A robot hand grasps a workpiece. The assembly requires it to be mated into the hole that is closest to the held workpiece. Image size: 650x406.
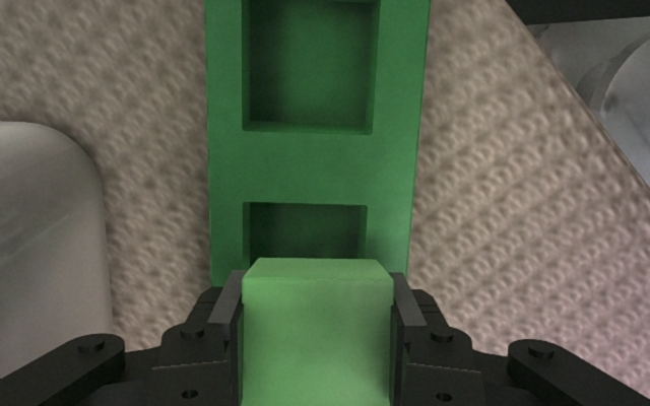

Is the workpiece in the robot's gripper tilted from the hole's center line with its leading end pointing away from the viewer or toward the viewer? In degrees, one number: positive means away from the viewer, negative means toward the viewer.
+15
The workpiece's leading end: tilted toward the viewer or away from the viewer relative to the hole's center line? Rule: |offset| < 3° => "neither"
Away
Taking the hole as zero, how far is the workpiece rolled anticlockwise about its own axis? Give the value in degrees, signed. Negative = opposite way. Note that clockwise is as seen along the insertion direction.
+1
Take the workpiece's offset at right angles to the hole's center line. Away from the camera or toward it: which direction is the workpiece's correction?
Toward the camera.
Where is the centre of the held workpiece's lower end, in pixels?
(316, 317)
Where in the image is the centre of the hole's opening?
(303, 261)
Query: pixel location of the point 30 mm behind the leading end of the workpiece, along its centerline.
(316, 346)
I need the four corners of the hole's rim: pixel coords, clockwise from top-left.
(242, 201), (367, 205), (360, 317), (242, 315)
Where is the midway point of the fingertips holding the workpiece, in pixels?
(317, 312)
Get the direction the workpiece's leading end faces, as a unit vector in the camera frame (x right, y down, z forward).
[-0.02, -0.03, 1.00]
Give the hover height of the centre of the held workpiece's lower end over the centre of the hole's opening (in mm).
9.1 mm
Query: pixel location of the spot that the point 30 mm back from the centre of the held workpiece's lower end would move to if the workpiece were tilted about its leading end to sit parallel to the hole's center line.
(318, 375)
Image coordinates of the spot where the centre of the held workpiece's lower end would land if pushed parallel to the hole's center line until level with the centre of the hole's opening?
(316, 303)
